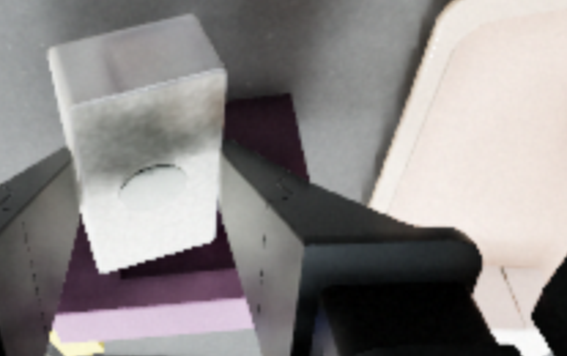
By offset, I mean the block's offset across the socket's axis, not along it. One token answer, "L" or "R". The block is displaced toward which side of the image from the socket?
L
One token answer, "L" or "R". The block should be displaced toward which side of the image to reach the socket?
R
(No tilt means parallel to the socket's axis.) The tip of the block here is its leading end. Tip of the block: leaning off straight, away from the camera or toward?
Away
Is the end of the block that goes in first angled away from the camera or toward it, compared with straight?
away
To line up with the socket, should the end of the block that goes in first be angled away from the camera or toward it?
toward
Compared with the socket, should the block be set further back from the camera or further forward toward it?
Further back
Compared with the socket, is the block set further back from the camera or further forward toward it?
Further forward
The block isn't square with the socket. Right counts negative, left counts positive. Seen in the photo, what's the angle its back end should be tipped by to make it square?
6.2°
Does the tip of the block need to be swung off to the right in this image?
Yes.
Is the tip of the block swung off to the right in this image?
No.
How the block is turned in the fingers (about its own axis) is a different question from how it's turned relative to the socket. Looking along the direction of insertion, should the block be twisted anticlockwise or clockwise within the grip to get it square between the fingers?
clockwise
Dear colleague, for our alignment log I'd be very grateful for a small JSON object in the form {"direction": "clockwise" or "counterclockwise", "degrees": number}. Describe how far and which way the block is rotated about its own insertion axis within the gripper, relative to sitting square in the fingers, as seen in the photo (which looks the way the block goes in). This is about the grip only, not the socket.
{"direction": "counterclockwise", "degrees": 16.6}
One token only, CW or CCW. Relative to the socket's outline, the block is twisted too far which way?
CCW
